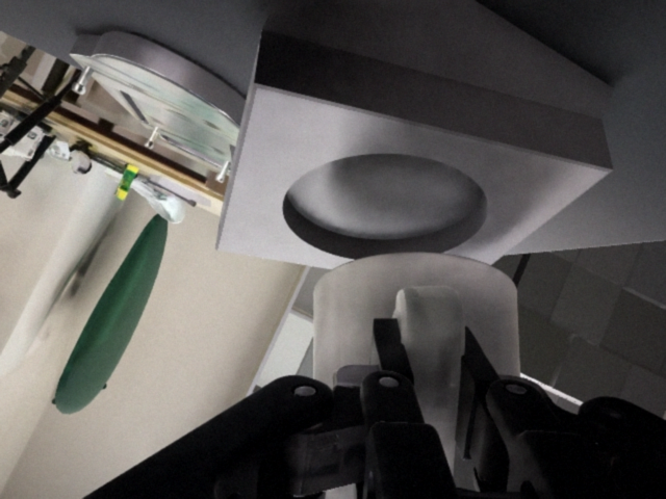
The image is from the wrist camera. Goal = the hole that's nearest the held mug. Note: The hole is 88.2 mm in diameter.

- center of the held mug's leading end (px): (412, 295)
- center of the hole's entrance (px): (383, 216)
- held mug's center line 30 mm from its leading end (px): (413, 365)
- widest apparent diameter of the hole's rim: 205 px
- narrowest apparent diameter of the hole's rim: 108 px
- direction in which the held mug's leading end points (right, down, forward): [0.05, -0.89, 0.45]
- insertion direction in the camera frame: [0.05, -0.88, 0.46]
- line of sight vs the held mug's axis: 67.5 degrees
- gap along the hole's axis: 32 mm
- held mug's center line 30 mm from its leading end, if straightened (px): (413, 364)
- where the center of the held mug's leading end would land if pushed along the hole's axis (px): (411, 229)
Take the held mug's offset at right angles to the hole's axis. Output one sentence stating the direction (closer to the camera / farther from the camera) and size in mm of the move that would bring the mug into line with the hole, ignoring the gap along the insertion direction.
Move it 12 mm closer to the camera.
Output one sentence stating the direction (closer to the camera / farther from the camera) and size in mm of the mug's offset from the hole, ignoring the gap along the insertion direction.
The mug is 12 mm farther from the camera.
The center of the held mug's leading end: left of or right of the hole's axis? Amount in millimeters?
right, 12 mm
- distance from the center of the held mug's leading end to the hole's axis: 17 mm
